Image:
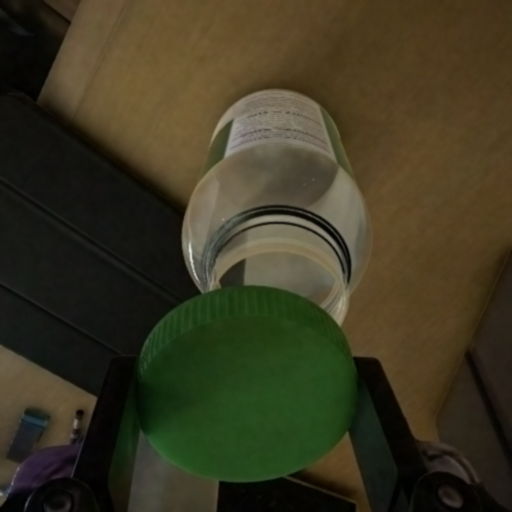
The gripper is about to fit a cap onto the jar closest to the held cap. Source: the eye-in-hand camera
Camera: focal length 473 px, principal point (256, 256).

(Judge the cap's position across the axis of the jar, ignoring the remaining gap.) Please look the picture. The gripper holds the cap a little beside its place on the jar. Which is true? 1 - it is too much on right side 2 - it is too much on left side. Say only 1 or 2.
2
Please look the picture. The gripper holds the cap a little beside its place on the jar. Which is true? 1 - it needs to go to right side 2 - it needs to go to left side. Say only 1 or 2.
1
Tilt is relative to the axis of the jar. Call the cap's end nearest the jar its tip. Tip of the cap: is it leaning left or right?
Left.
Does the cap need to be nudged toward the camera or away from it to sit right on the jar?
Away from it
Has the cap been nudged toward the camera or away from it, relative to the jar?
Toward it
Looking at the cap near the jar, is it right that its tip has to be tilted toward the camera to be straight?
Yes
